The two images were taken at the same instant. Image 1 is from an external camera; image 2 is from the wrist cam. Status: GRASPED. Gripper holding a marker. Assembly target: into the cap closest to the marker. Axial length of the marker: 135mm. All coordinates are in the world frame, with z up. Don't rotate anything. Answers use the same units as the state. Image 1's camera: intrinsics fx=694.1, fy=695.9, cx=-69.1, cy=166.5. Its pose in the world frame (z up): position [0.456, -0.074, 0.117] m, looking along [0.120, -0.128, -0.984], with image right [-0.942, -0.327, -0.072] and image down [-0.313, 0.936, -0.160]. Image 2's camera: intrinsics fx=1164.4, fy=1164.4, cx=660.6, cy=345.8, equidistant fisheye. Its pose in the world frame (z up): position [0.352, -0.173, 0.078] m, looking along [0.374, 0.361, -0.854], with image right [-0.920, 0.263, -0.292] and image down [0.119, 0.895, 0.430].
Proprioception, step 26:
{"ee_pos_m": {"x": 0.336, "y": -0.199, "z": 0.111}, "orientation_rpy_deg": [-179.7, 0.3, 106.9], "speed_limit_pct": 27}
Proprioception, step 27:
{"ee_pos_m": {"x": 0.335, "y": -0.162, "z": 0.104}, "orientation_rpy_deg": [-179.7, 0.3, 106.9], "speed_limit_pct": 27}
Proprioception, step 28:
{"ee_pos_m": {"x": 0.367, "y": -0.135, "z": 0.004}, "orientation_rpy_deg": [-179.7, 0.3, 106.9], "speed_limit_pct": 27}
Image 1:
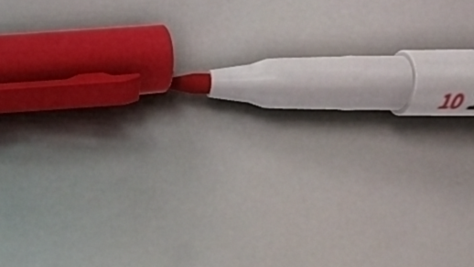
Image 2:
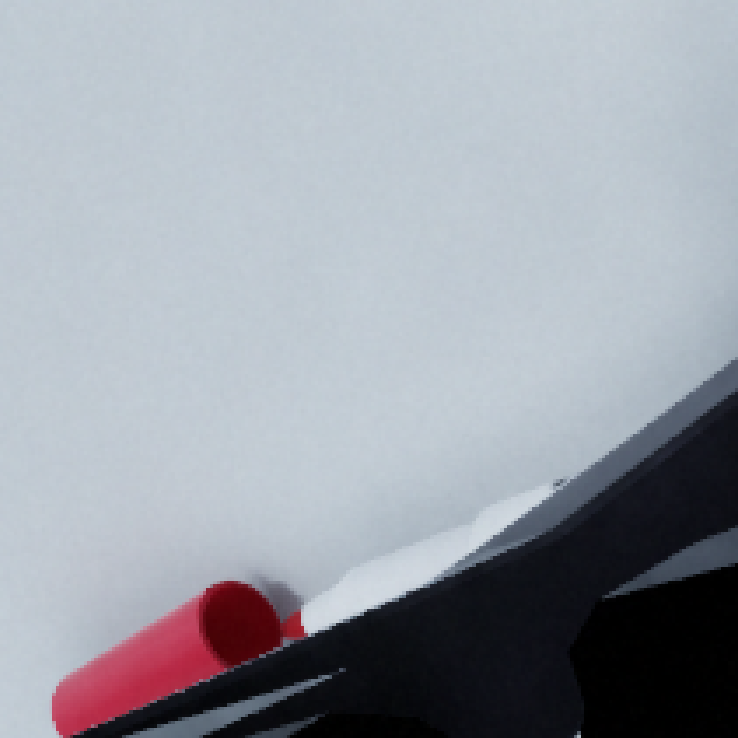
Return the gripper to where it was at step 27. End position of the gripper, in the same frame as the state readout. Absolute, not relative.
{"x": 0.335, "y": -0.162, "z": 0.104}
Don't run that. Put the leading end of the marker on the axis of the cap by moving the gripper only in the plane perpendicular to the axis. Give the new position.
{"x": 0.368, "y": -0.138, "z": 0.007}
